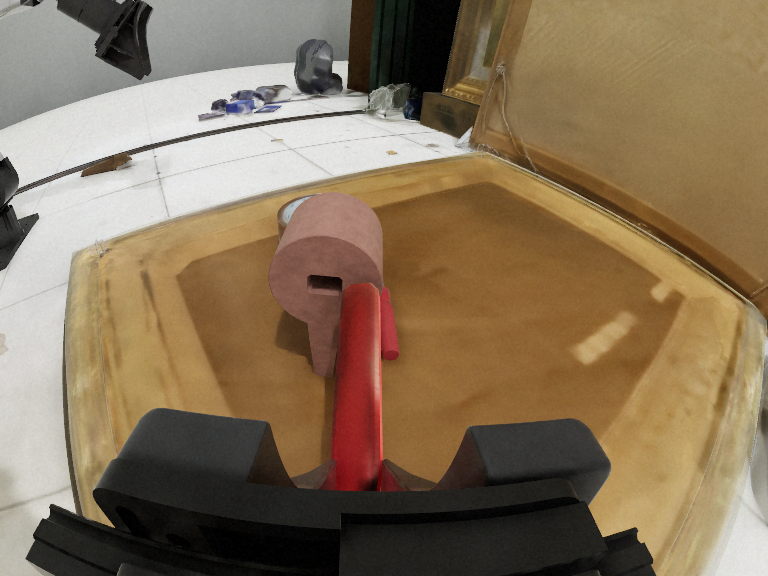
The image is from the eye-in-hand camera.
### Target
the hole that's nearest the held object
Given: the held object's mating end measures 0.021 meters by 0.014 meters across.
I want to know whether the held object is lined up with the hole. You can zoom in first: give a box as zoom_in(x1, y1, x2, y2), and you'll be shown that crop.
zoom_in(260, 220, 440, 400)
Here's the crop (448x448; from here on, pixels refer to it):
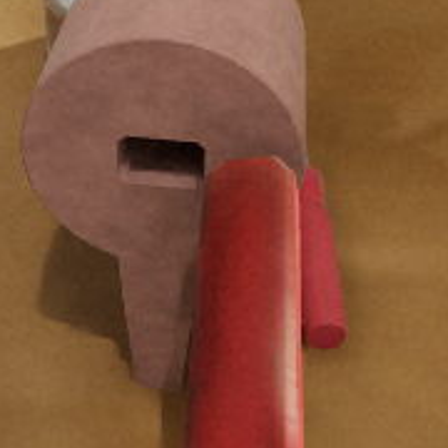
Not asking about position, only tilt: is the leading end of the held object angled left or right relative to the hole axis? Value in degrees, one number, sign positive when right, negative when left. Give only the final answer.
-1
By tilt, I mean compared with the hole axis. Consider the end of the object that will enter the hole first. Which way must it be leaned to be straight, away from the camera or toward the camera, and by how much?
Away from the camera, 7°
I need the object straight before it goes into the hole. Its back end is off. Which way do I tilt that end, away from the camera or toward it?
Toward the camera.
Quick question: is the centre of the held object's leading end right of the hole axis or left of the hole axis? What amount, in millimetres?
right, 22 mm
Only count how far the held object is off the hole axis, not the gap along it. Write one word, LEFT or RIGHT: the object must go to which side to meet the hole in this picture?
LEFT
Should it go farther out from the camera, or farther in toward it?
Farther out from the camera, 8 mm.
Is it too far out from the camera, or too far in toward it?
Too far in toward the camera, 8 mm.
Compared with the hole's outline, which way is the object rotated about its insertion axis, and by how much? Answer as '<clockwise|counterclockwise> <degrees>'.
counterclockwise 12
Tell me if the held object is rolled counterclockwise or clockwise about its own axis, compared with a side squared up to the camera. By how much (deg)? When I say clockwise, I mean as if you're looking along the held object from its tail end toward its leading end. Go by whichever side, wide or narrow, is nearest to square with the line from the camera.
counterclockwise, 10°
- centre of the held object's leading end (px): [253, 173]
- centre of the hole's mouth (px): [160, 163]
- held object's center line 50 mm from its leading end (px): [245, 351]
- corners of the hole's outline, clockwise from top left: [117, 135], [206, 143], [203, 190], [117, 182]
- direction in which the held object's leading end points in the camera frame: [-0.01, -0.70, 0.71]
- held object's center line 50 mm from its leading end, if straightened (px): [243, 333]
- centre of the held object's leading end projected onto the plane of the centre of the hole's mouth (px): [254, 148]
